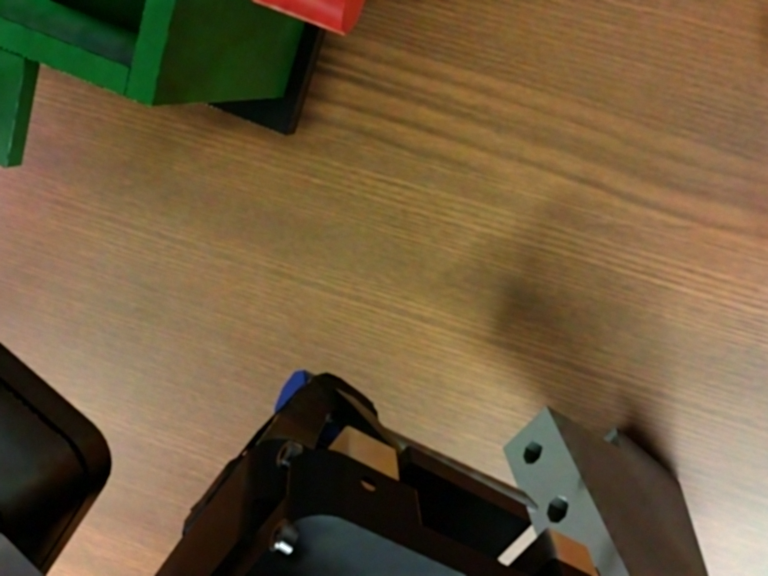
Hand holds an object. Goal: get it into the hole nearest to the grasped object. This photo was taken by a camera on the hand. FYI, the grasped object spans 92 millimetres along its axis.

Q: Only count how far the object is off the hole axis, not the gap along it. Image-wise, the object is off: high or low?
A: Low
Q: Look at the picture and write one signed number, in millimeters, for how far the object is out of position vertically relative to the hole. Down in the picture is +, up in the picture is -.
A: +2.9 mm
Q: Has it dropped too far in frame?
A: Yes
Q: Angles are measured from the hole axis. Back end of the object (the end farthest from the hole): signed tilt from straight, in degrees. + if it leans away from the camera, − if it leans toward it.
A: 3°
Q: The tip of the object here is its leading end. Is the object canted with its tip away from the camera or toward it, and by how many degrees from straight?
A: Tip toward the camera, 3°
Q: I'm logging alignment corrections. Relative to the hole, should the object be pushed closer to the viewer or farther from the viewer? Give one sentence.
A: It should be pushed farther from the viewer.
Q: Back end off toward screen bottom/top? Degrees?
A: Toward screen bottom, 2°
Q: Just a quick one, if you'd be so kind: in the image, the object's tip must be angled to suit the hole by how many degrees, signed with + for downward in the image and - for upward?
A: +2°
